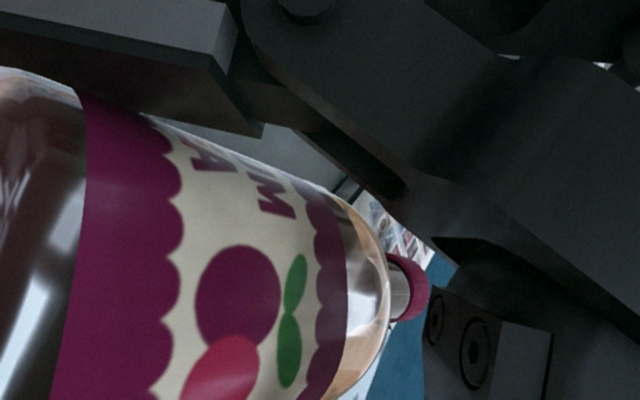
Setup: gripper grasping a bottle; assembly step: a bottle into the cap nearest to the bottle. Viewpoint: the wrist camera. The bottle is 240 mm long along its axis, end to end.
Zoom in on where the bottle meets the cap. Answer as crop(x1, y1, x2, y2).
crop(160, 100, 460, 400)
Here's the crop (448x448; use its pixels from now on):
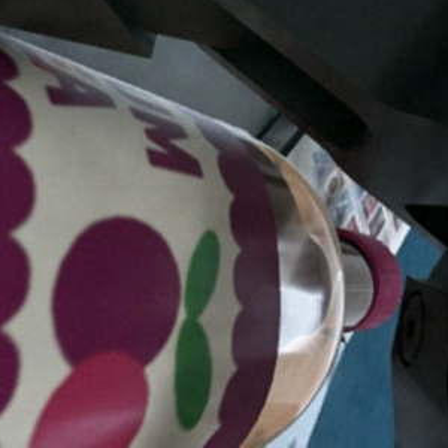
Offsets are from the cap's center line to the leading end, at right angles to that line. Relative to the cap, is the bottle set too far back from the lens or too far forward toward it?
Too far forward toward the lens, 2 mm.
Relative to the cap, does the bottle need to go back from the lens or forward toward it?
Back from the lens, 2 mm.
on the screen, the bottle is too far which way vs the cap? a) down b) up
a
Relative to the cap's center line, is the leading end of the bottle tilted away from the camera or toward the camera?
Away
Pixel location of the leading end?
[331, 284]
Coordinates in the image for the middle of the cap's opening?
[330, 278]
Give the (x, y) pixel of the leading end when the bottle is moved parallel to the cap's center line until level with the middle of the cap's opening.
[337, 284]
